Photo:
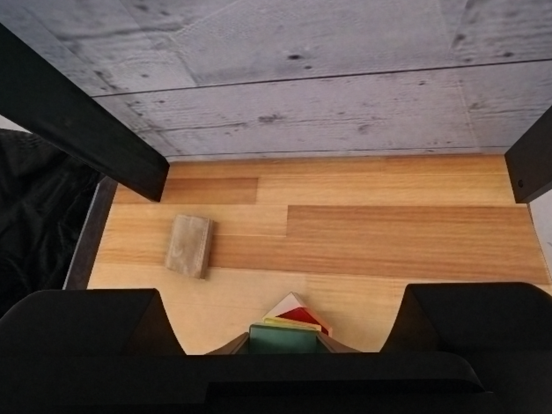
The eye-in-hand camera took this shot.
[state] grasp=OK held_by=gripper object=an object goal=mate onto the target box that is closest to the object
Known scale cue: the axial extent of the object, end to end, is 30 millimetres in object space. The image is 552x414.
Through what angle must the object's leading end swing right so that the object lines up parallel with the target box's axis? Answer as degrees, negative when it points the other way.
12
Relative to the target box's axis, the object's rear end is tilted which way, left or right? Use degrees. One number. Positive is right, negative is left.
12
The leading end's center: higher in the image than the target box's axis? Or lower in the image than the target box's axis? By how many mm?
Lower, 0.2 mm
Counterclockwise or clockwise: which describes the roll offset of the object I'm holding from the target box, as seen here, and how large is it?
Counterclockwise, 5°.
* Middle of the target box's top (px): (286, 354)
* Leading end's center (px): (281, 358)
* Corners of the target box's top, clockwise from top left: (264, 317), (317, 328), (310, 396), (254, 381)
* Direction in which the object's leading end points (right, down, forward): [0.00, 0.42, 0.91]
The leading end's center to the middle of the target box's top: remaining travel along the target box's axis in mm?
Hard to tell when looking along the axis: probably 8 to 29 mm. A look from the side would settle it.
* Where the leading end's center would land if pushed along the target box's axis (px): (285, 355)
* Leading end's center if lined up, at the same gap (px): (281, 357)
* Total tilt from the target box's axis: 12°
